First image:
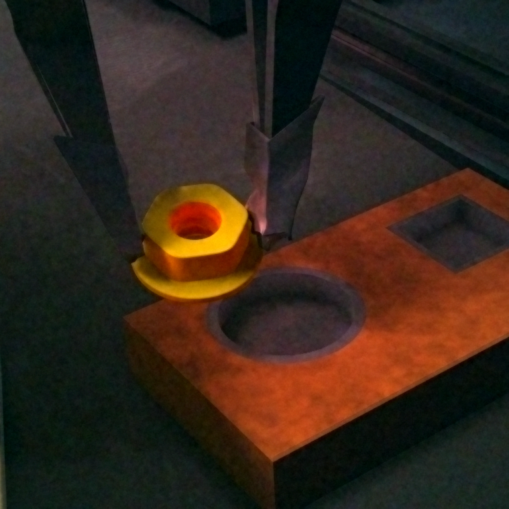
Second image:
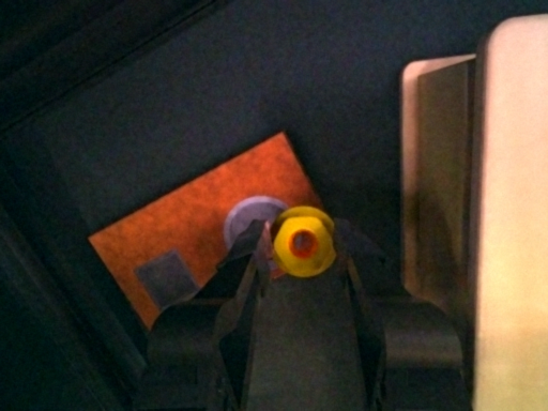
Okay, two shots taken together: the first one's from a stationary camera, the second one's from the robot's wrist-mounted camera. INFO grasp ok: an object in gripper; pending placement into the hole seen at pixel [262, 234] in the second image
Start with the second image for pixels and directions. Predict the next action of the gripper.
Swing the object's back end 3.4° right and 13.3° to the far side, pivoting on its leading end. Shift the object 22 mm left and 10 mm to the far side. Then slide it straight in.
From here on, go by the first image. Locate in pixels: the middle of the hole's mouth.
(285, 312)
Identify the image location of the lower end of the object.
(197, 253)
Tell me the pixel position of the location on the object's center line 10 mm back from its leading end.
(195, 227)
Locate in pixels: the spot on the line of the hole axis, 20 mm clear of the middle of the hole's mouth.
(283, 252)
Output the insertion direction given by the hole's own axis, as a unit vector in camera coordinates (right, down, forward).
[0.05, 0.83, 0.56]
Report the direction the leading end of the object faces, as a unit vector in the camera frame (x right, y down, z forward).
[0.00, 0.67, 0.74]
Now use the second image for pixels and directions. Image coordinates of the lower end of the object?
(303, 241)
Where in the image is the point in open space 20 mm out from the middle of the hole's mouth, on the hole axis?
(258, 246)
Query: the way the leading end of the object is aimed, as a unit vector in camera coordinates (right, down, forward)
[0.10, -0.01, 1.00]
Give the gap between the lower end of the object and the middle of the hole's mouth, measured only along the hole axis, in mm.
27
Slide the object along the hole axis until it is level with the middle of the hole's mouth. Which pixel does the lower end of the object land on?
(303, 225)
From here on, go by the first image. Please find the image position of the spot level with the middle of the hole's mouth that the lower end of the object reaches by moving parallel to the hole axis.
(204, 334)
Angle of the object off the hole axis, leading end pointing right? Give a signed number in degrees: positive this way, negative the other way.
-2.1
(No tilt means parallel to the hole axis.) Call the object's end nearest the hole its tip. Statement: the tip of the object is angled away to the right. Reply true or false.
false
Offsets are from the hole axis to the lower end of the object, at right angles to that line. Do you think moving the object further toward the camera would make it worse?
Yes
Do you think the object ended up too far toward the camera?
Yes
